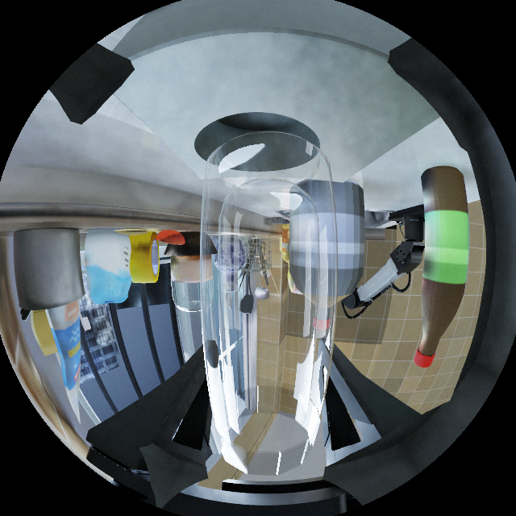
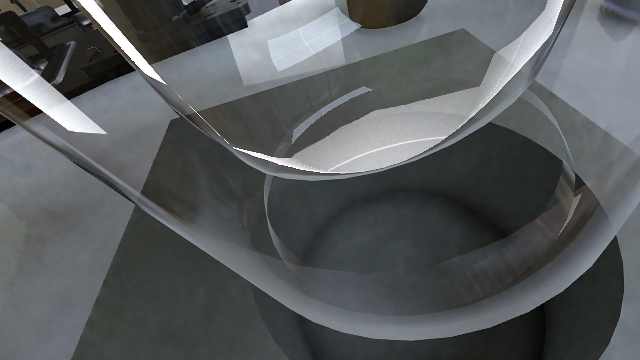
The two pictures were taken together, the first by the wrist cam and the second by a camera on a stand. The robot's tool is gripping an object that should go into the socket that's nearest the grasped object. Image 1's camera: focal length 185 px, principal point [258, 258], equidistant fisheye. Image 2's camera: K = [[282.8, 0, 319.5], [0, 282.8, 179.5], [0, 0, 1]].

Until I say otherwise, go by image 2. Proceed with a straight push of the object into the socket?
Not yet. Swing the object's rear end 7° right, pivoting on its leading end. Shift the object 5.2 mm to the near side. Then slide it straight in.

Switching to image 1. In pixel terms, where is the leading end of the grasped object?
[267, 164]

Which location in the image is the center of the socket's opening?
[257, 150]

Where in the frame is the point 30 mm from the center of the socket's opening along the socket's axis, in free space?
[256, 206]

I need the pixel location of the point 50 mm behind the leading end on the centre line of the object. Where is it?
[268, 267]

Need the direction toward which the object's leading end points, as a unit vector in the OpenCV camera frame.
[0.00, -1.00, 0.04]

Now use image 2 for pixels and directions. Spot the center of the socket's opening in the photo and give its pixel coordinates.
[400, 212]

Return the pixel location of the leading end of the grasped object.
[390, 164]

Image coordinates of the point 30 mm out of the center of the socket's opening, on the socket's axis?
[388, 63]

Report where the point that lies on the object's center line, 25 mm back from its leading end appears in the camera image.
[349, 30]

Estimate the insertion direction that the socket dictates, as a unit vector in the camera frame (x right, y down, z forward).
[0.25, 0.65, 0.72]

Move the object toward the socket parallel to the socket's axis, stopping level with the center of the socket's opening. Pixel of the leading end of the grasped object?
[393, 191]

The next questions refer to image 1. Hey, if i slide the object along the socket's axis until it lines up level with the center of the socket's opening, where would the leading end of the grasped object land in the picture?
[267, 150]
